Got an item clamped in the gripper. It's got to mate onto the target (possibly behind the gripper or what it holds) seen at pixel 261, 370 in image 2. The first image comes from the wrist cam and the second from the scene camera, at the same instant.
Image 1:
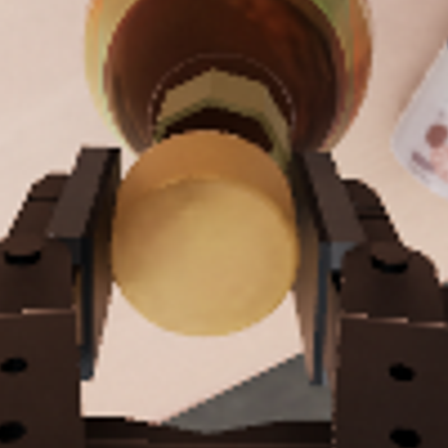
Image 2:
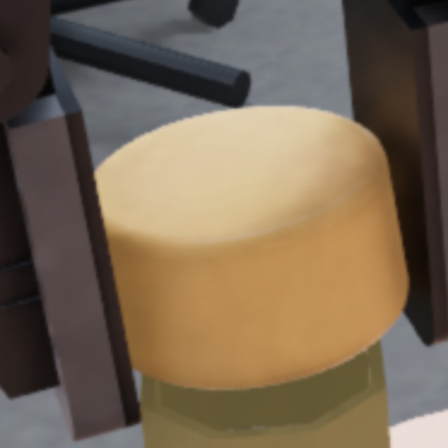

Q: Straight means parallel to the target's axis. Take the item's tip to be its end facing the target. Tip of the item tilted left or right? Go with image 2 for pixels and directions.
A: Right
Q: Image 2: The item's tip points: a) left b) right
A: b
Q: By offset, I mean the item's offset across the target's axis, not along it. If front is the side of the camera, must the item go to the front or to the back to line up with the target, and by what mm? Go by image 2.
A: To the front, 7.8 mm.
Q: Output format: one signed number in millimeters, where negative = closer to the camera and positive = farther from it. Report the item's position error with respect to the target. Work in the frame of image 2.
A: 7.8
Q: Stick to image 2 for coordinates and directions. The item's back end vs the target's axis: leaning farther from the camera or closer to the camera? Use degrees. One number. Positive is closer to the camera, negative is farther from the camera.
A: 1
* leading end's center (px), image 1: x=204, y=208
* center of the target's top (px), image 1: x=217, y=164
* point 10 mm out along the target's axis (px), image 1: x=214, y=192
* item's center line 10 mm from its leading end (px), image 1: x=204, y=240
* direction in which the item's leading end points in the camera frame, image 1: [-0.02, -0.30, 0.95]
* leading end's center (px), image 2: x=257, y=312
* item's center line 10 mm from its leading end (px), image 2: x=242, y=225
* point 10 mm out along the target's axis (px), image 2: x=252, y=281
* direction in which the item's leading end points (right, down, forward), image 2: [0.15, 0.87, 0.46]
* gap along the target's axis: 2.3 mm
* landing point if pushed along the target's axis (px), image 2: x=259, y=331
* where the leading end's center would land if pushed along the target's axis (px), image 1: x=205, y=201
